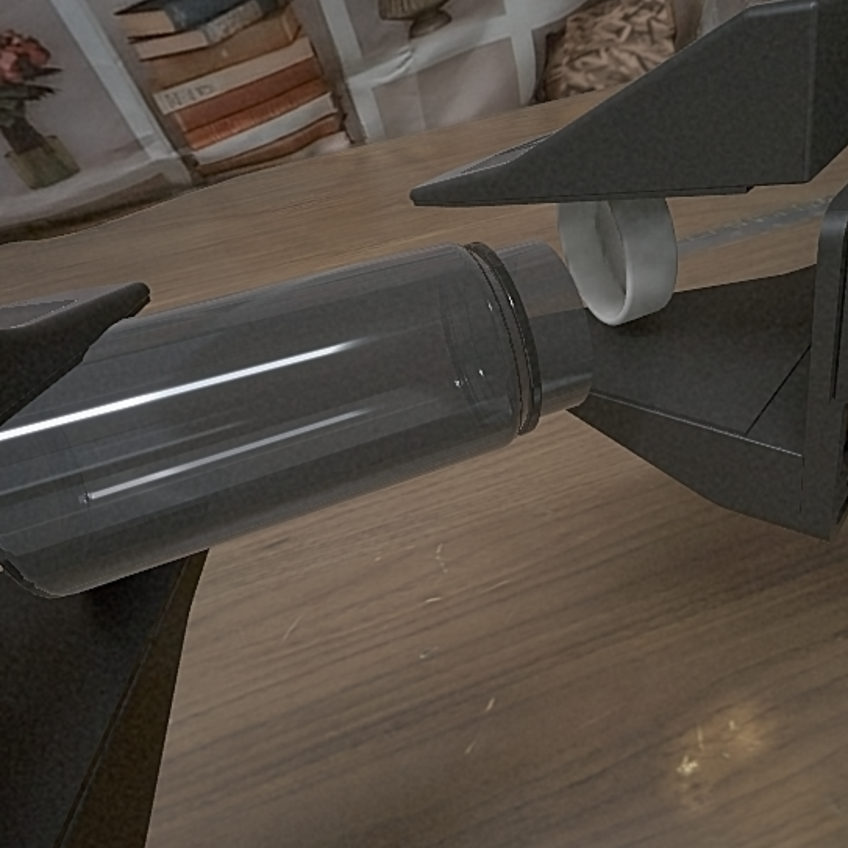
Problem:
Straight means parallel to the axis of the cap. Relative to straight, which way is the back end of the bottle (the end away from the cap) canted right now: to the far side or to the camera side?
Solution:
Camera side

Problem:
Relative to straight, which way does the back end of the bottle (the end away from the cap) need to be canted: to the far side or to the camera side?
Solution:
Far side

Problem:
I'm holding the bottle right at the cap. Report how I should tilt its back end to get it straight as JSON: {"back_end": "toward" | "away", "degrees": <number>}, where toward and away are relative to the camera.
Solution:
{"back_end": "away", "degrees": 6}

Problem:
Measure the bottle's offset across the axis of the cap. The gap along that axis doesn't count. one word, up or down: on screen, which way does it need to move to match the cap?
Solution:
up

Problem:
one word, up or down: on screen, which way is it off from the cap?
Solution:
down

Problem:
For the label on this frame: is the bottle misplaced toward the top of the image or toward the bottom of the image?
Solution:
Bottom

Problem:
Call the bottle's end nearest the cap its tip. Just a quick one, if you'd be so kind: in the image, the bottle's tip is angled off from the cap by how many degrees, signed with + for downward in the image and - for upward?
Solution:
+3°

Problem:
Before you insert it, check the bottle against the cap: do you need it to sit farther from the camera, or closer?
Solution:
Farther

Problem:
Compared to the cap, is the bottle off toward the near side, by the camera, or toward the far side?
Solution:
Toward the near side, 22.9 mm.
